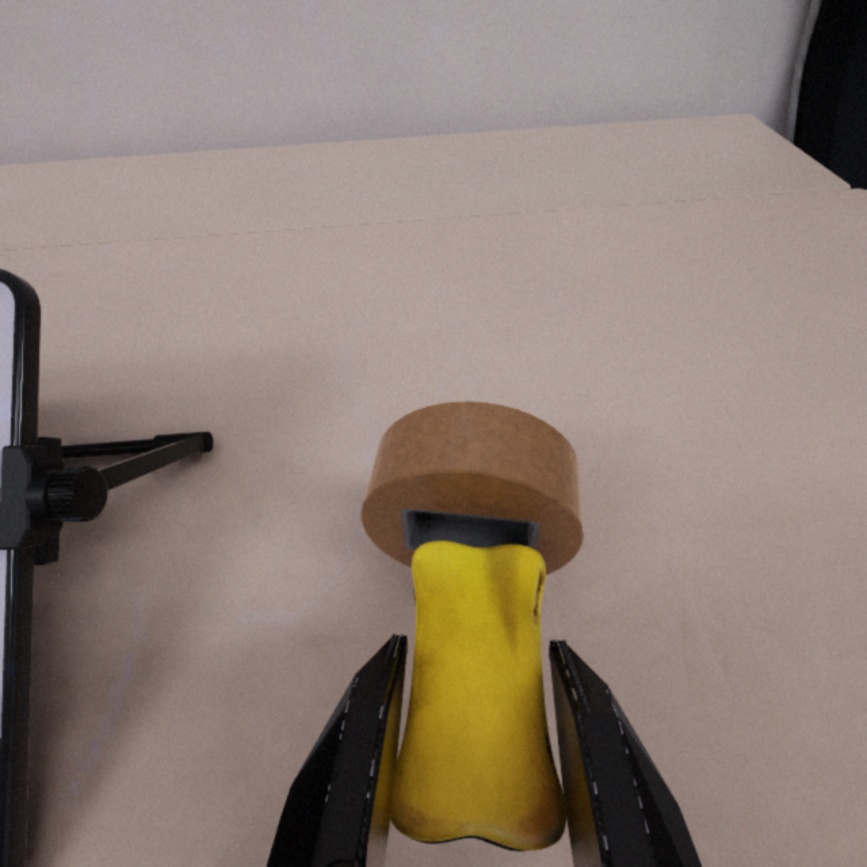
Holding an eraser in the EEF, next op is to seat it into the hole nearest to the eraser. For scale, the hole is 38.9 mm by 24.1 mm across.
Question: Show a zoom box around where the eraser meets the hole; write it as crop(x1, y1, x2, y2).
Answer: crop(300, 377, 790, 867)
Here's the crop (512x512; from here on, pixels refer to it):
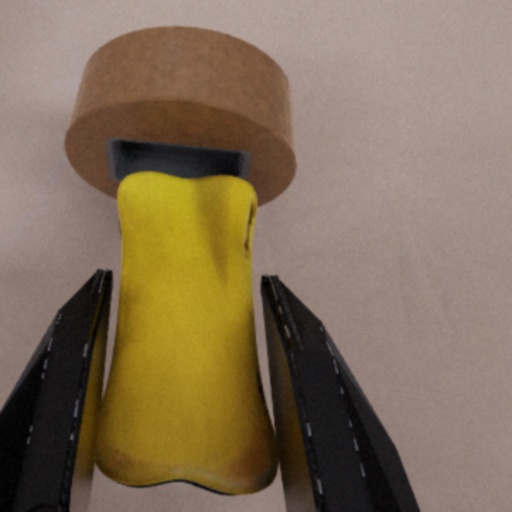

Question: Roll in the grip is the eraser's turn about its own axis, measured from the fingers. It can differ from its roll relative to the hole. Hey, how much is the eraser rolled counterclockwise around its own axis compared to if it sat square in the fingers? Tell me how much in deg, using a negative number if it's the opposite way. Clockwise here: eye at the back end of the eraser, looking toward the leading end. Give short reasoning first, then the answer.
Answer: Across its leading end, its midline runs from x=129, y=184 to x=241, y=190
Square in the fingers, that would run from x=129, y=185 to x=241, y=189
So it's rolled about 1° clockwise
Answer: -1

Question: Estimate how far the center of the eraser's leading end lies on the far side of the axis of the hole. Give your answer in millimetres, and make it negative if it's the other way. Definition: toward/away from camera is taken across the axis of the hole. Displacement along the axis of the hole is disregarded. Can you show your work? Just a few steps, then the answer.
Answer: Leading end at x=185, y=187, hole at x=176, y=167
Gap along the axis ≈ 8.0 mm
Pushed straight in, it lands at x=187, y=162
Its miss has a component of 5.6 px toward the camera
Scale that way ≈ 1.65 px/mm
Offset = 5.6 / 1.65 = 3.4 mm
Answer: -3.4

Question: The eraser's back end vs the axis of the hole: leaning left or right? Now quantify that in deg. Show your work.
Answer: Leading end at x=185, y=187
50 mm back along its center line: x=183, y=395
If it were straight, that would be at x=166, y=393
The difference has a component of 16.8 px right
At about 4.53 px/mm, that's 16.8 / 4.53 = 3.7 mm
Its back end leans asin(3.7 / 50) = 4° that way, so its leading end points left
Answer: right, 4°

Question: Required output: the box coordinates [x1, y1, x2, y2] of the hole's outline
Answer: [110, 139, 247, 192]

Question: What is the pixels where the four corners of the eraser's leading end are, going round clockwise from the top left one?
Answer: x=128, y=166, x=246, y=171, x=236, y=206, x=131, y=201

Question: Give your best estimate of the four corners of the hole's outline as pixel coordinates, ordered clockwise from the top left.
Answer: x=110, y=139, x=247, y=153, x=237, y=192, x=115, y=179

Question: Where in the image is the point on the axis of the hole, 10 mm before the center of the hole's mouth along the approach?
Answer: x=173, y=198

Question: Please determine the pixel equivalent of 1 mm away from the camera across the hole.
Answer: 1.6

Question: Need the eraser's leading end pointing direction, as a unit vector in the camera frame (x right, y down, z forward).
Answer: [0.06, -0.77, 0.63]

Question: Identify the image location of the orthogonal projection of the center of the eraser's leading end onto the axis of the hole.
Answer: x=174, y=191
